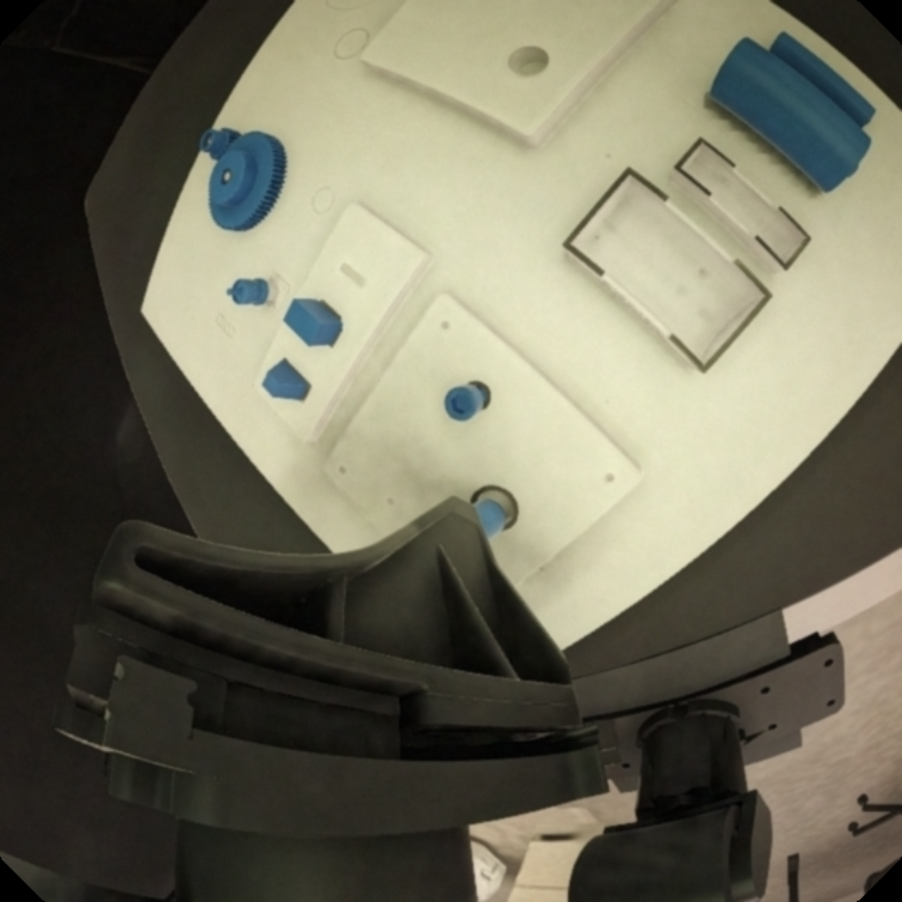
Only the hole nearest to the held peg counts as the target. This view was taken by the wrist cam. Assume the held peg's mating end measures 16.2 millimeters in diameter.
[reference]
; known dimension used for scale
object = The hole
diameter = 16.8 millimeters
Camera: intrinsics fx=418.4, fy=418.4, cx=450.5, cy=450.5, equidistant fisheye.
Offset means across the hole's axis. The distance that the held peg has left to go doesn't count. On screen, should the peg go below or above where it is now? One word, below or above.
above
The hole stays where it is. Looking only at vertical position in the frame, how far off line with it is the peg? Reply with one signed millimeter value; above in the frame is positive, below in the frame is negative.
-1.7 mm
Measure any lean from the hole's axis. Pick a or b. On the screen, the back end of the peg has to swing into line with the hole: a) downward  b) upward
a
